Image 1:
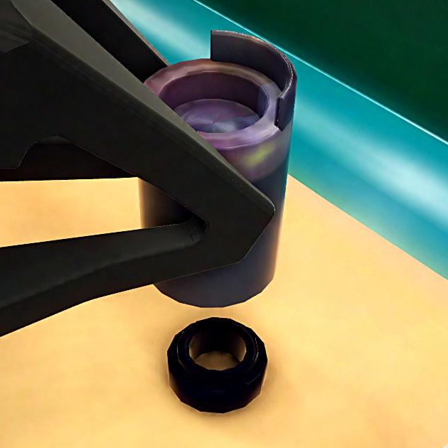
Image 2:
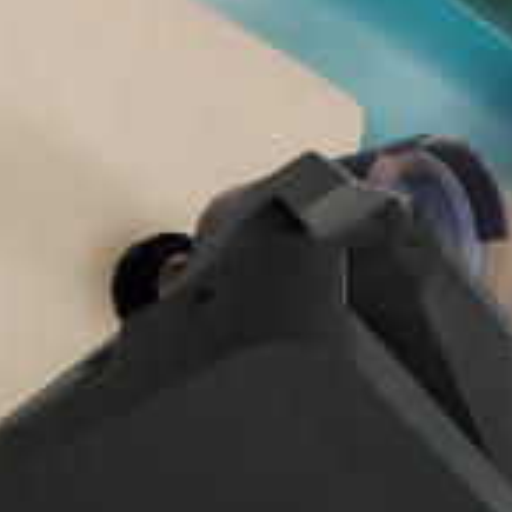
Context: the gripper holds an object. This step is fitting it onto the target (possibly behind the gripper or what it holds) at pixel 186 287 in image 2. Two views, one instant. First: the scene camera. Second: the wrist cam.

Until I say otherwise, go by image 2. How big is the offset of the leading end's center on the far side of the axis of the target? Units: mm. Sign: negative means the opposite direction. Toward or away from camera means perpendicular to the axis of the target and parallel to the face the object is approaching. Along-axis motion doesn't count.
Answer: -3

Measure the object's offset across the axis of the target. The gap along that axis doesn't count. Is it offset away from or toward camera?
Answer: Toward

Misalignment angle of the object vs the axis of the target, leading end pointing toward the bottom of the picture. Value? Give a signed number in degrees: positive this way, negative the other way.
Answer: -1

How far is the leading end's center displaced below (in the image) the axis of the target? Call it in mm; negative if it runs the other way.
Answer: -2

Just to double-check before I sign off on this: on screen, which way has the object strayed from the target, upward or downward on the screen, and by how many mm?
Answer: Upward, 2 mm
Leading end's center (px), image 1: [210, 259]
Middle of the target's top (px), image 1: [217, 346]
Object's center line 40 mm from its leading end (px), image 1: [213, 112]
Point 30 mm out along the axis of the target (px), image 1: [219, 259]
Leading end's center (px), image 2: [253, 263]
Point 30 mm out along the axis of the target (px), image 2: [277, 271]
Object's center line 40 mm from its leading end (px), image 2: [410, 233]
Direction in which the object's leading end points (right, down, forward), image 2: [-0.64, 0.23, 0.74]
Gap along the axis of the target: 27 mm
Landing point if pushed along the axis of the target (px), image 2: [173, 278]
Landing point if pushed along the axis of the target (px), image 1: [209, 336]
